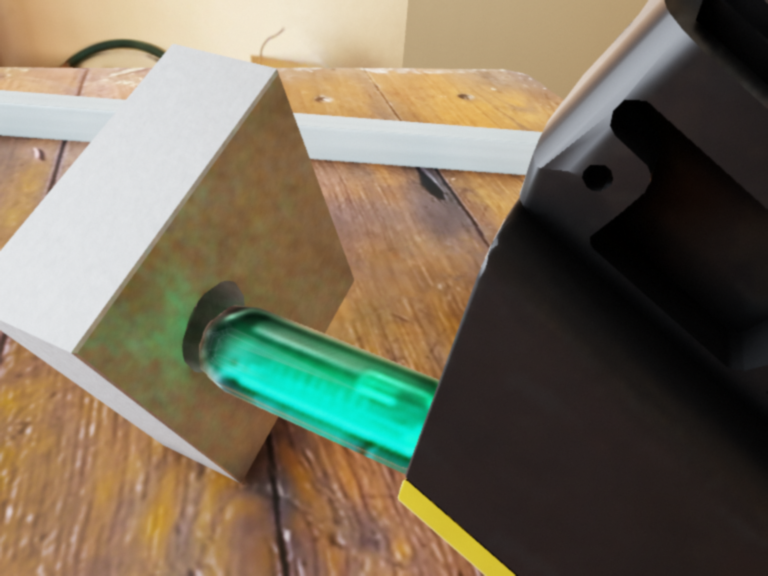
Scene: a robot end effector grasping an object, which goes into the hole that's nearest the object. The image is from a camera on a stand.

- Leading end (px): [212, 336]
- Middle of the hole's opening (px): [215, 326]
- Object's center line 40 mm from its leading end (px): [381, 409]
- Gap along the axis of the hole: 3.9 mm
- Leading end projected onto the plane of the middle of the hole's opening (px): [197, 330]
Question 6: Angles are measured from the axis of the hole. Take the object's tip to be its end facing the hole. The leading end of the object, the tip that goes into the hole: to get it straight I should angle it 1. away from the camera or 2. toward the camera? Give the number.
1
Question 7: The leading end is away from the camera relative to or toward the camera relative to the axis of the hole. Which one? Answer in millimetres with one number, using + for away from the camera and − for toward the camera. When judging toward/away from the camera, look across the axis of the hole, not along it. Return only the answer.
-5.8
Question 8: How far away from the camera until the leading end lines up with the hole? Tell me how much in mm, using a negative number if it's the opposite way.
5.8
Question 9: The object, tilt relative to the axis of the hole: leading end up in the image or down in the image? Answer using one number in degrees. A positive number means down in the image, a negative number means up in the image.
-0.9
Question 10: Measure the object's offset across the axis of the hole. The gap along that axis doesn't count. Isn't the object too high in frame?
No
